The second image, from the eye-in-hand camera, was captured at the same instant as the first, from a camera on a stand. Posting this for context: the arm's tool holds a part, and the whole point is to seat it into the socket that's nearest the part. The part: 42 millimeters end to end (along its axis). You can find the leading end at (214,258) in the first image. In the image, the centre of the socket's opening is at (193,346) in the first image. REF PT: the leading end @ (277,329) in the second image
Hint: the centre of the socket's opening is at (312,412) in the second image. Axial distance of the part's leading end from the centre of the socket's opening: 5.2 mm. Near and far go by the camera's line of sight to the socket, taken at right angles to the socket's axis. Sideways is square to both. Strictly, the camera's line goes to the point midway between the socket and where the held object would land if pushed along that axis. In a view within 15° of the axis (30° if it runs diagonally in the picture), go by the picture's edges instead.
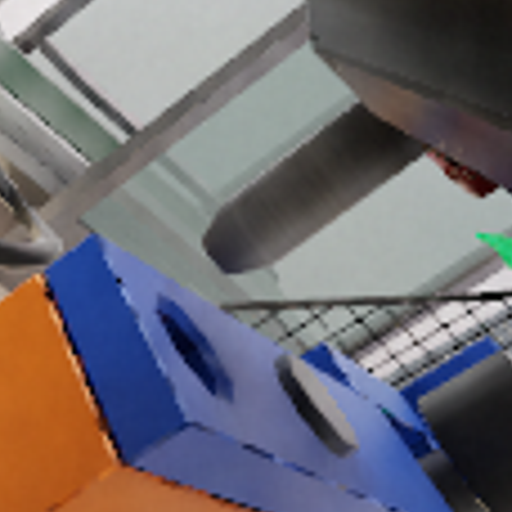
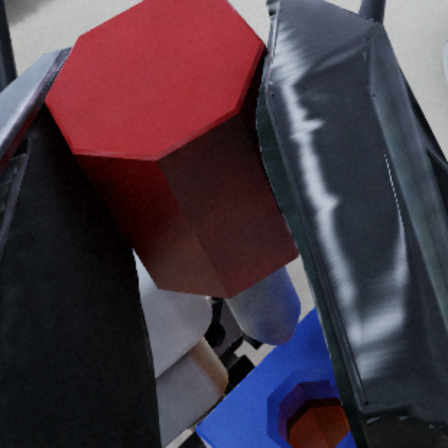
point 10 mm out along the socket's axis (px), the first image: (284,284)
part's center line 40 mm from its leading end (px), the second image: (160,86)
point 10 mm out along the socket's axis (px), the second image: (293,371)
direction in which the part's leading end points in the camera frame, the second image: [0.26, 0.63, 0.73]
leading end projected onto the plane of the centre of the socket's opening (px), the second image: (287,351)
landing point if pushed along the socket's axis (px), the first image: (173,288)

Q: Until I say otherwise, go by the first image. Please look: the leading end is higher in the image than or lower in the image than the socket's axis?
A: higher

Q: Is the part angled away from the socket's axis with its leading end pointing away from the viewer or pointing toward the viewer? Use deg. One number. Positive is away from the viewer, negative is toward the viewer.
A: 0

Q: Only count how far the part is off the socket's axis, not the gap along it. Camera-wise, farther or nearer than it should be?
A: Farther

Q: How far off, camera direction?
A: 6 mm too far from the camera.

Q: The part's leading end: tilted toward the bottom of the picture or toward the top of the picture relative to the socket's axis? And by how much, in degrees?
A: down, 1°

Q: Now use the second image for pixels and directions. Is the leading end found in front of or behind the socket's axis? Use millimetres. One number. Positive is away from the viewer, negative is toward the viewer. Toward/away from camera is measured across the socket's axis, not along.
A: 8

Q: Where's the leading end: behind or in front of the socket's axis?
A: behind

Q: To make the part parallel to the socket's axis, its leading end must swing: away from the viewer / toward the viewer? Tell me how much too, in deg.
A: away, 1°

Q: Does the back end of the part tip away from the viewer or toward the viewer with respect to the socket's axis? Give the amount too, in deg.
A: away, 1°
